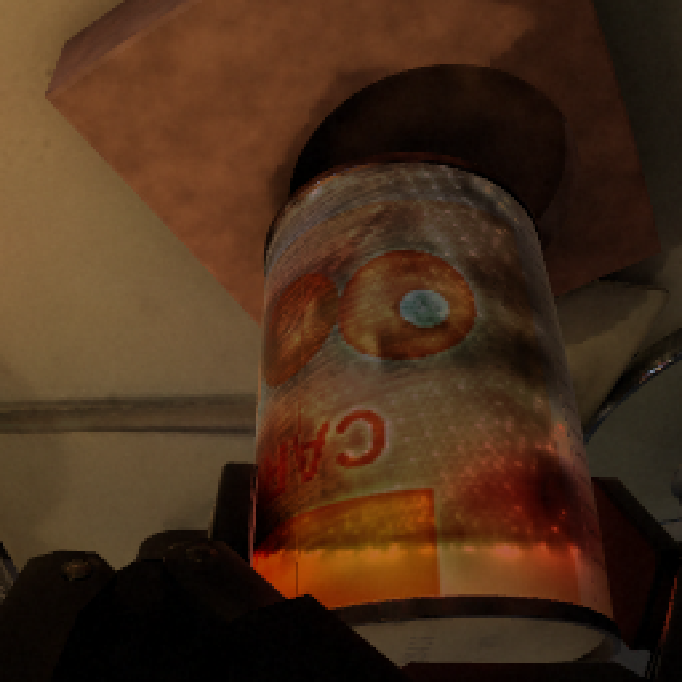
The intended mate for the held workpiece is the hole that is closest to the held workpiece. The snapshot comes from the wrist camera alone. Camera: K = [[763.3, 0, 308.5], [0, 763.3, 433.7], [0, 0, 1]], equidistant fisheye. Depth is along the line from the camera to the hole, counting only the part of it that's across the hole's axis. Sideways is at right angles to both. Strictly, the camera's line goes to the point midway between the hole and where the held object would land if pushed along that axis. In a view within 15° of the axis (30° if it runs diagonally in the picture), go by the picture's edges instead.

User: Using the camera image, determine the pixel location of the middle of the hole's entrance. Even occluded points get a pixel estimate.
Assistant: (439, 197)

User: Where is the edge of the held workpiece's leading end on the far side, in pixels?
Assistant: (433, 342)

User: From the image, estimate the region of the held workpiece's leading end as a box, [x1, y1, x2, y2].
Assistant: [264, 150, 540, 345]

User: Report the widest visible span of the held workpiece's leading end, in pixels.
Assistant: 278

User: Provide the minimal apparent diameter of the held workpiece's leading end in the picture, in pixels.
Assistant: 194

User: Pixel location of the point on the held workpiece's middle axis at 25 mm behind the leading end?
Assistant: (409, 333)

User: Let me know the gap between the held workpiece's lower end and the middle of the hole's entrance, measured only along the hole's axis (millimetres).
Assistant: 8.1

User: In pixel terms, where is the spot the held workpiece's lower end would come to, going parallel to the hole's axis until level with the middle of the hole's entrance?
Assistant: (397, 241)

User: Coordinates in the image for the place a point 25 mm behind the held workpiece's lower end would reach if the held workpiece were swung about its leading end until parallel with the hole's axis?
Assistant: (422, 326)

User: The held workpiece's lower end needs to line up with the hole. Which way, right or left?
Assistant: Right

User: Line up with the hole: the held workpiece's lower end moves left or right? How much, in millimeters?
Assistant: 14.6 mm right

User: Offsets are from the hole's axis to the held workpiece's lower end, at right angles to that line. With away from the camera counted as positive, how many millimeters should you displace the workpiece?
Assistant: -10.6 mm

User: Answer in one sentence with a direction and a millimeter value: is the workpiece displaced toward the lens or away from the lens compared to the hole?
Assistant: It is displaced 10.6 mm away from the lens.

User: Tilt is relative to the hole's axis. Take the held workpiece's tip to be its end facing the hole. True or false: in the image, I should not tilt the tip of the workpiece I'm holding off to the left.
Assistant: False

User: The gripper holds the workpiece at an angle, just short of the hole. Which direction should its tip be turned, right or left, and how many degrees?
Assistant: Left, 8.0 degrees

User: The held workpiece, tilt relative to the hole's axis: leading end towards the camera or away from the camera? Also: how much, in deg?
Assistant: 2.5° towards

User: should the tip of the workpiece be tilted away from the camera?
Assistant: yes
